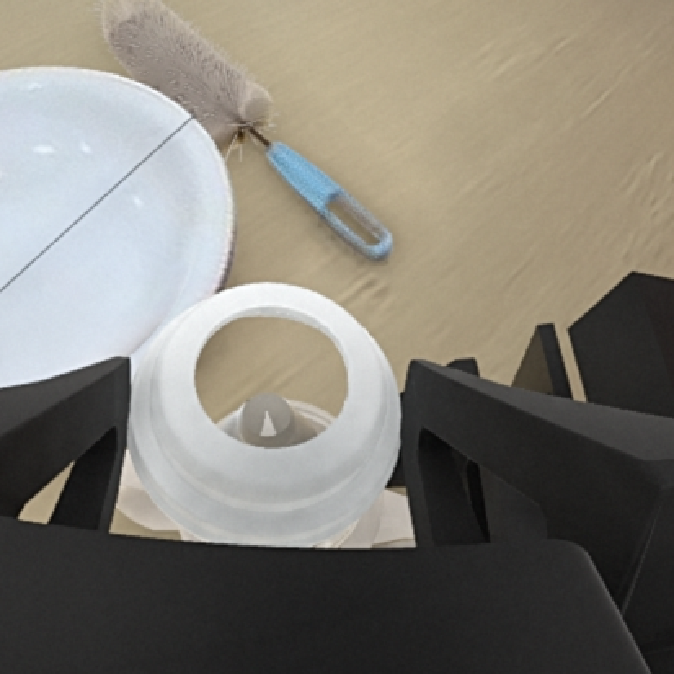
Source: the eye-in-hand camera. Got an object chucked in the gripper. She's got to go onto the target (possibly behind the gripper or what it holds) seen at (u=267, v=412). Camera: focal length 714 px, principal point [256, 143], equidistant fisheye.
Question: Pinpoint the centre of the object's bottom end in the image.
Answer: [263, 422]
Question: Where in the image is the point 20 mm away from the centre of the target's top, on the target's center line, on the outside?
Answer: [266, 365]
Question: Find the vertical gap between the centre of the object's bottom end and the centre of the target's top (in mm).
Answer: 3.7 mm
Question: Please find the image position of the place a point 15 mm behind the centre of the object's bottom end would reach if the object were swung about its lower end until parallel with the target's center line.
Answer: [262, 387]
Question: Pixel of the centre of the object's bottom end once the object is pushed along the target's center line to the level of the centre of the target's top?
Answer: [263, 429]
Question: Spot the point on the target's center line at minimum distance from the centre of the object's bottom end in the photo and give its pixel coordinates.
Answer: [267, 405]
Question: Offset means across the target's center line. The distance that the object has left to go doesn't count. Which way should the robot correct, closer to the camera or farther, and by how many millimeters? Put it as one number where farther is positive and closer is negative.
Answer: +3.6 mm
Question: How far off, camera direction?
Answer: 3.6 mm too close to the camera.
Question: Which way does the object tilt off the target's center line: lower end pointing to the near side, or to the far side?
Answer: Far side
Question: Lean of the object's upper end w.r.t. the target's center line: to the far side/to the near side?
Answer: Near side
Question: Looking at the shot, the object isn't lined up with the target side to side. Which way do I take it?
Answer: Right
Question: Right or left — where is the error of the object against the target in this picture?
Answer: Left
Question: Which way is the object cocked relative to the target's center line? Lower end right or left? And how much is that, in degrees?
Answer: Left, 4 deg
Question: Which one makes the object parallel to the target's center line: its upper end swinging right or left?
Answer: Left
